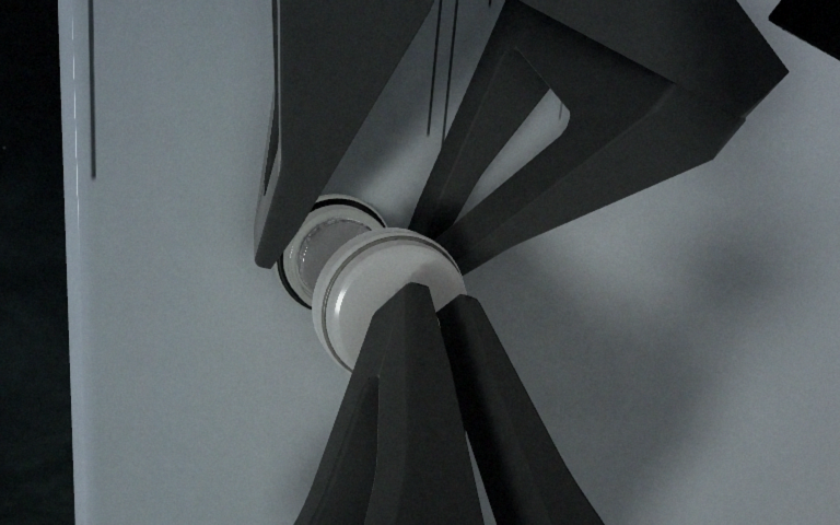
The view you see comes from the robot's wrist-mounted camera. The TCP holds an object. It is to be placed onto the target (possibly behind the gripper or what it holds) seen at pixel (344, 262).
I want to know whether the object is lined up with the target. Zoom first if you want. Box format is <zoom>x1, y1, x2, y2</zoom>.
<zoom>260, 140, 510, 390</zoom>
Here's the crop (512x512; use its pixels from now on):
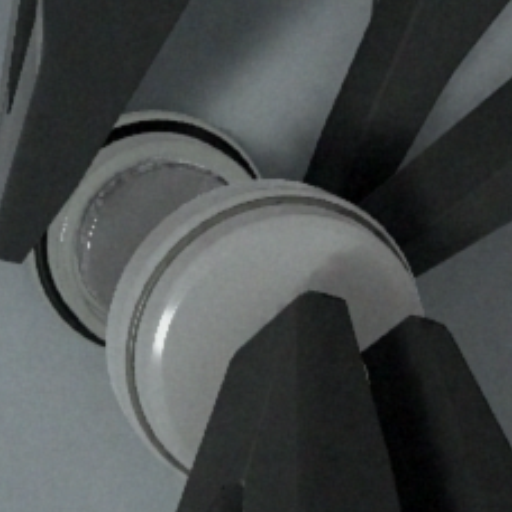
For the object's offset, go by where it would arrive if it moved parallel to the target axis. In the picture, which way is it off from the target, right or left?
right
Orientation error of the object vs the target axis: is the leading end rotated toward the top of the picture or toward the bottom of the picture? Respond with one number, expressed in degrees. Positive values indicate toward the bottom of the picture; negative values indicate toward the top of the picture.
1.1
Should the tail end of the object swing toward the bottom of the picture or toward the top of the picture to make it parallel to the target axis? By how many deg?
Down, 1.1°
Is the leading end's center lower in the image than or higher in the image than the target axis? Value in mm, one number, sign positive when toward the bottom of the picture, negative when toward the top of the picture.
1.7
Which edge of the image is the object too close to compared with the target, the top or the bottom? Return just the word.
bottom
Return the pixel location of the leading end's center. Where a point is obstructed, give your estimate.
(258, 330)
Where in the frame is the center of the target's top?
(172, 250)
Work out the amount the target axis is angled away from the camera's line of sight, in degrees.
21.3°
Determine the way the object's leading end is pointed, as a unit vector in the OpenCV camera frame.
[-0.36, -0.22, 0.91]
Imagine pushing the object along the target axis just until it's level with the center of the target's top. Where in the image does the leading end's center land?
(181, 264)
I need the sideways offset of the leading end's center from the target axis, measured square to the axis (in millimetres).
2.0 mm
